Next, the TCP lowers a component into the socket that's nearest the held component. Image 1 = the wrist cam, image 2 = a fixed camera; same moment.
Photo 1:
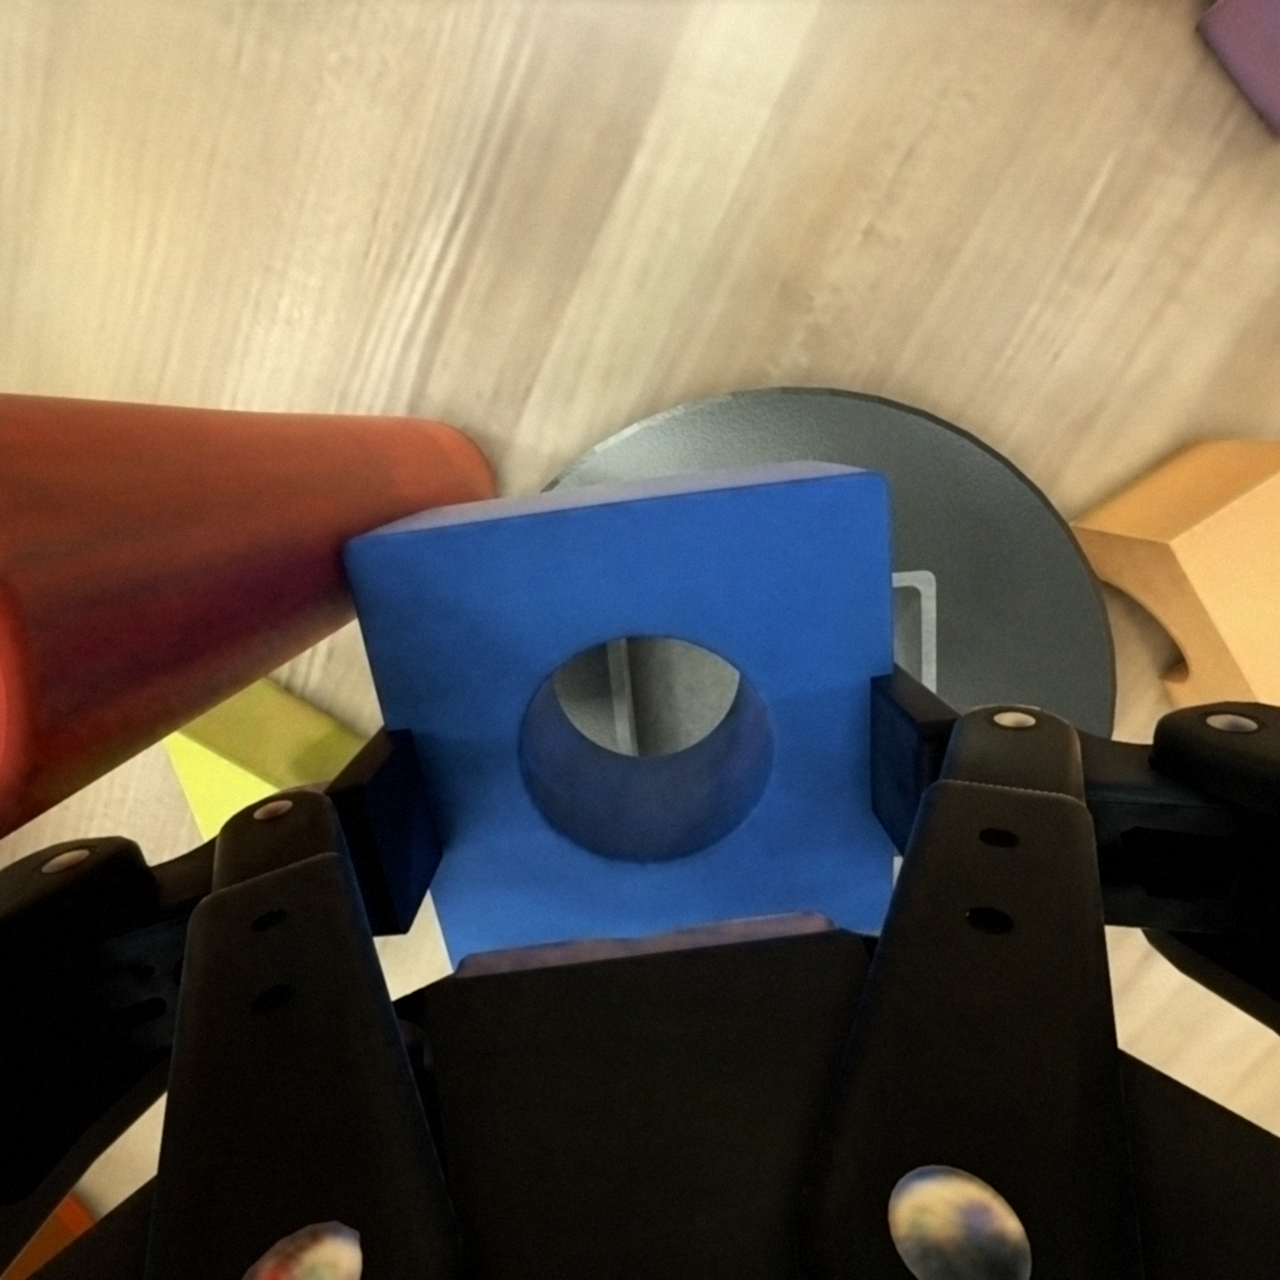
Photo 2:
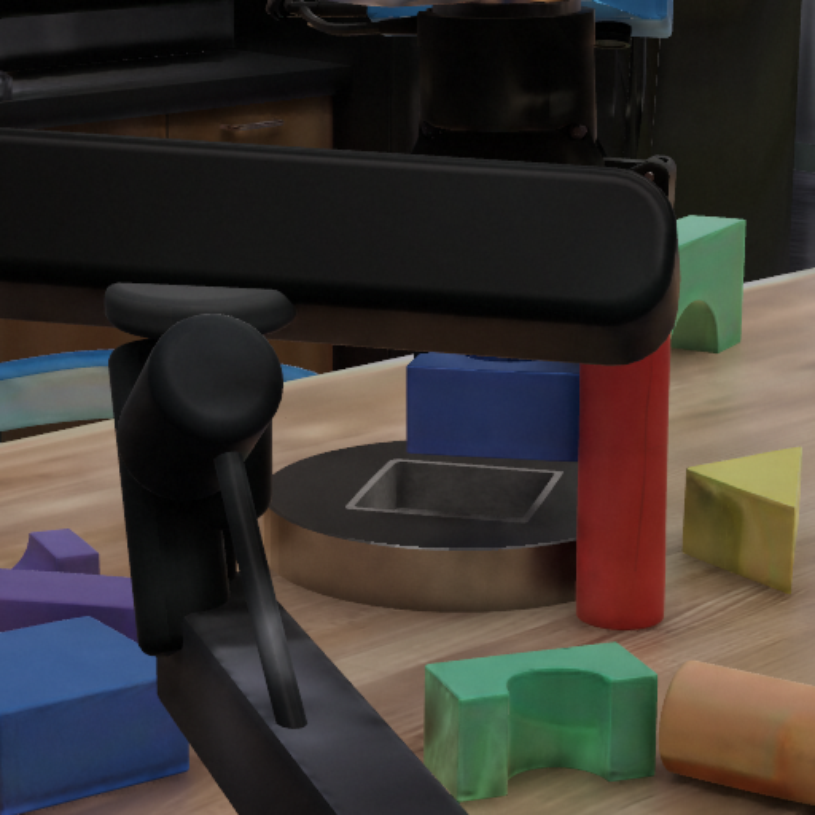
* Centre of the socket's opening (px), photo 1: (775, 739)
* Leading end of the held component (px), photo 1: (643, 670)
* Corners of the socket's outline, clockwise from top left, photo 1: (615, 612), (923, 583), (921, 855), (646, 876)
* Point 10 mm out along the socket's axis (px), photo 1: (782, 755)
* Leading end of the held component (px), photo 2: (508, 438)
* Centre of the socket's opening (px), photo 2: (456, 489)
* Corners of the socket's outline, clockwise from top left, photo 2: (395, 460), (555, 473), (521, 520), (352, 506)
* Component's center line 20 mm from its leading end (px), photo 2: (508, 394)
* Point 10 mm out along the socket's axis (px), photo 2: (456, 468)
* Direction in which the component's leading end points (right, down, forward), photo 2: [0.00, 0.98, 0.21]
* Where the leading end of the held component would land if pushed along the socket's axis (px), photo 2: (507, 516)
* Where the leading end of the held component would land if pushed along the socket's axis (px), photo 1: (646, 627)

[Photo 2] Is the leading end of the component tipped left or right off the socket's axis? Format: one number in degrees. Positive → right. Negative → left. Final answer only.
1

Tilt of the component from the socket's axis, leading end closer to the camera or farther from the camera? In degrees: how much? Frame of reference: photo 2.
3° closer

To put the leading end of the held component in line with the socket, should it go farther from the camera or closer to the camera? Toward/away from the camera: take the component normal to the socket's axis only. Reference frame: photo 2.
Farther

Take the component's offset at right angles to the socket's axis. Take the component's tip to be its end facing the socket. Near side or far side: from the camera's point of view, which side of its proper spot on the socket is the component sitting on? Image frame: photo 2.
Near side

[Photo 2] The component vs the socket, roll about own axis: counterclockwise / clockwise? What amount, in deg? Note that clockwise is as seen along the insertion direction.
1° counterclockwise

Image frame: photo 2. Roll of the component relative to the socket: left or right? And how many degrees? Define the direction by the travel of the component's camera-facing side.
1° right

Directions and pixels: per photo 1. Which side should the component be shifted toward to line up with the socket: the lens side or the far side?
the far side

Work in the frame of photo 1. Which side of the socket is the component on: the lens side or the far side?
the lens side
